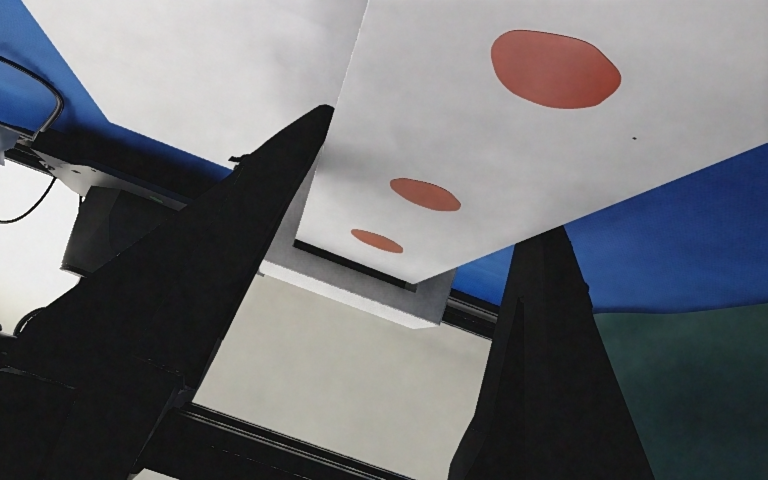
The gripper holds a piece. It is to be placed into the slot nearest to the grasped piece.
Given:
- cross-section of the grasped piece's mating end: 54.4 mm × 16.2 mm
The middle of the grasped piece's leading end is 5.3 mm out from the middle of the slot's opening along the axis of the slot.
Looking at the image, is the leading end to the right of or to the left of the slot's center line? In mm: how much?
1.2 mm left
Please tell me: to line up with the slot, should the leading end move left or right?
right
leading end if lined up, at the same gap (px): [364, 247]
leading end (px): [361, 244]
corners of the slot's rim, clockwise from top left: [308, 205], [428, 252], [415, 293], [292, 246]
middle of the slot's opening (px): [362, 249]
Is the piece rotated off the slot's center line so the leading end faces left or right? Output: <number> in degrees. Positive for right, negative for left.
-0.2
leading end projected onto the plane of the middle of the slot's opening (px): [359, 246]
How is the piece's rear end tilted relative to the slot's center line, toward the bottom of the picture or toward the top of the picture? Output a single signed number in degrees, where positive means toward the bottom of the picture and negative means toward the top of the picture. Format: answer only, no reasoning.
0.2
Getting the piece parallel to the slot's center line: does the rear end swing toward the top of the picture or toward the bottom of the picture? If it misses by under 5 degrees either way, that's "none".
none
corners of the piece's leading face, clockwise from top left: [308, 204], [424, 250], [413, 284], [294, 238]
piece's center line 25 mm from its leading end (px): [372, 233]
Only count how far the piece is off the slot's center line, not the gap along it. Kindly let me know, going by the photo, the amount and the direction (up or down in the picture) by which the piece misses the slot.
Up, 1.3 mm
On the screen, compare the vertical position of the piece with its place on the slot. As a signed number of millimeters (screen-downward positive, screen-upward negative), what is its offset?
-1.3 mm
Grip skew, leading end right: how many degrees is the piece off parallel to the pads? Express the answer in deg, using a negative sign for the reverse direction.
-0.7
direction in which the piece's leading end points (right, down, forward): [-0.21, 0.18, 0.96]
